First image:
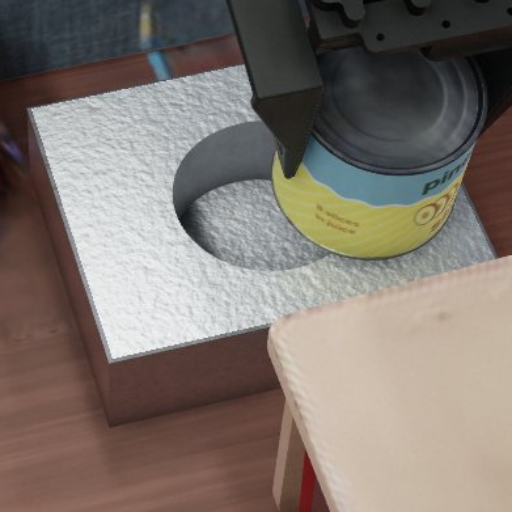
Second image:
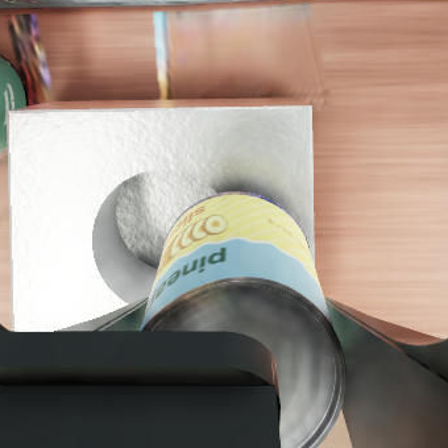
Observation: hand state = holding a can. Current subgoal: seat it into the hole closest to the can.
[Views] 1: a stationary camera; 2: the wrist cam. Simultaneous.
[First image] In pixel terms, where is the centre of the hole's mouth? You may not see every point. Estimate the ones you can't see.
[266, 193]

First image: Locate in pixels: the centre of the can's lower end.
[363, 179]

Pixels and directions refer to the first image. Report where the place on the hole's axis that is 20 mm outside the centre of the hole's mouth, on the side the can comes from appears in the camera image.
[270, 157]

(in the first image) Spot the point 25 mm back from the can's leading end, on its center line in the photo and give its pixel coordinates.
[374, 140]

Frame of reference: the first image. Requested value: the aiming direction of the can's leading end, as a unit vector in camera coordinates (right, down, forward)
[-0.03, 0.46, 0.89]

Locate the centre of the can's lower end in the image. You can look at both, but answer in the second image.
[236, 261]

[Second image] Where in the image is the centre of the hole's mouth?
[163, 241]

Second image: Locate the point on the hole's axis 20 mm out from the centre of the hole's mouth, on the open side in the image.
[153, 265]

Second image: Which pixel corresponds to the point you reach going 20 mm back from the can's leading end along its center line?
[236, 295]

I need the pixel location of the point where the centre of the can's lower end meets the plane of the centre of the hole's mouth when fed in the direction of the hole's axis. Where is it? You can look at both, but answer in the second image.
[236, 255]

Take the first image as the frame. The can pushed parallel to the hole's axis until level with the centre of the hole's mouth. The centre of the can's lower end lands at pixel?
[362, 188]

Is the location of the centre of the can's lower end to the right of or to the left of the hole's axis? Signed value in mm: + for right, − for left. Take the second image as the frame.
33

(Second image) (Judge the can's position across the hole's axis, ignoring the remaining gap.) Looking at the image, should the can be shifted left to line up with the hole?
Yes

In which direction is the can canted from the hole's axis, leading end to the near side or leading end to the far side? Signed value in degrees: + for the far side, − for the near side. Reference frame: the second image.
-7

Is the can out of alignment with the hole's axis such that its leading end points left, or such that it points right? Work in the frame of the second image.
left

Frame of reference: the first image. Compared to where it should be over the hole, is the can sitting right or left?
right

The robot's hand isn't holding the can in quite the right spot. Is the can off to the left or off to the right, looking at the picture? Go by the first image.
It's off to the right.
